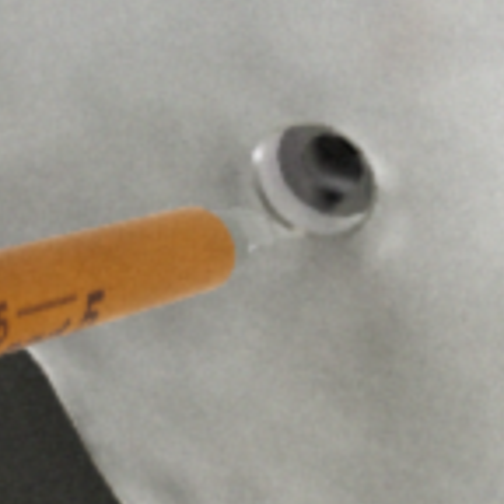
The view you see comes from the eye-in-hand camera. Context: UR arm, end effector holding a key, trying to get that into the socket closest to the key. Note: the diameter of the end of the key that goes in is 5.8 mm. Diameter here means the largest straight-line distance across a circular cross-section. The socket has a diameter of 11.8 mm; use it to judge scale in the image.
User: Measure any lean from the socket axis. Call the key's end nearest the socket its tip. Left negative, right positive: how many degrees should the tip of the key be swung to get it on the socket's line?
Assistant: -8°
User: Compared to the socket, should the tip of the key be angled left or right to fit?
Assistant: Left.
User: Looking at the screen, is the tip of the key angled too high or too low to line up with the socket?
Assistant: Too low
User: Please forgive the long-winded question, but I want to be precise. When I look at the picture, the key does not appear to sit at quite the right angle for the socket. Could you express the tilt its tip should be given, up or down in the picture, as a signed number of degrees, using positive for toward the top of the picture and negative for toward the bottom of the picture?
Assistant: +9°
